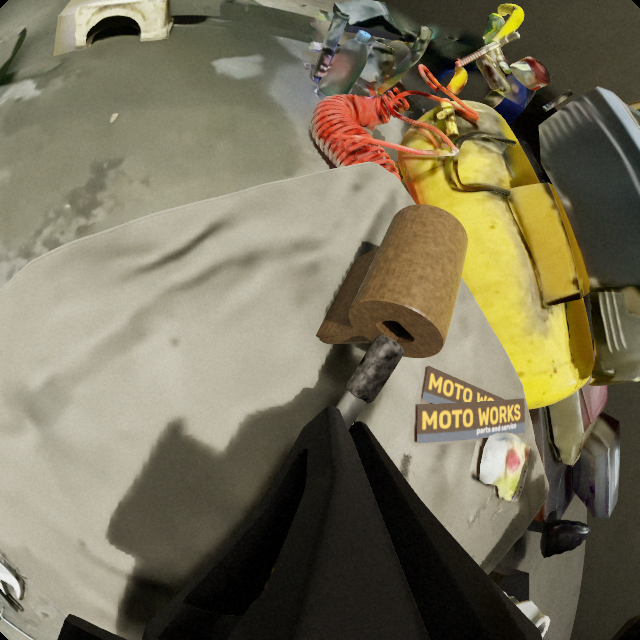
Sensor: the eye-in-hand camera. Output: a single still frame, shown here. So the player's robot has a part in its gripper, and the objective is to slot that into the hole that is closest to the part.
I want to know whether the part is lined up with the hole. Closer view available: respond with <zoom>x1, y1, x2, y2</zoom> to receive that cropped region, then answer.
<zoom>260, 270, 450, 460</zoom>
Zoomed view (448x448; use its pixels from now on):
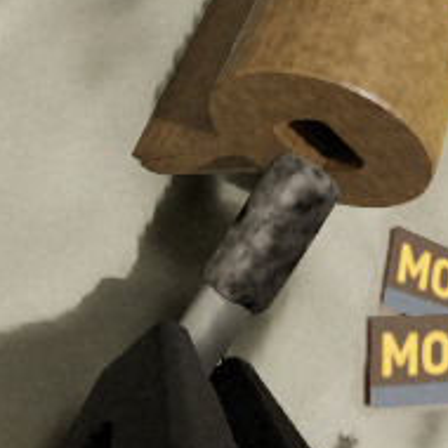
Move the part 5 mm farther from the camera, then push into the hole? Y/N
No. Tilt the part's tail end 11 deg right and 20 deg closer to the camera, pivoting on its leading end. Then make that move, and slide it straight in.
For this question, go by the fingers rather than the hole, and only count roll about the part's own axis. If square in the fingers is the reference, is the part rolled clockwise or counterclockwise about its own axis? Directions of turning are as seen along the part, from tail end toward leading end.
Clockwise
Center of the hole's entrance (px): (318, 147)
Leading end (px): (313, 167)
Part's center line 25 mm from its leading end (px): (206, 332)
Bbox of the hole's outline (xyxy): [272, 119, 363, 172]
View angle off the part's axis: 83 deg
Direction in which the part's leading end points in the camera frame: [0.55, -0.84, 0.05]
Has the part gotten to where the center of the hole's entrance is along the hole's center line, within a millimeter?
No
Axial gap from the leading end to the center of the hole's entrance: 6 mm
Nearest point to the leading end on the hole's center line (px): (304, 182)
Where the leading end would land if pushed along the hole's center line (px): (327, 130)
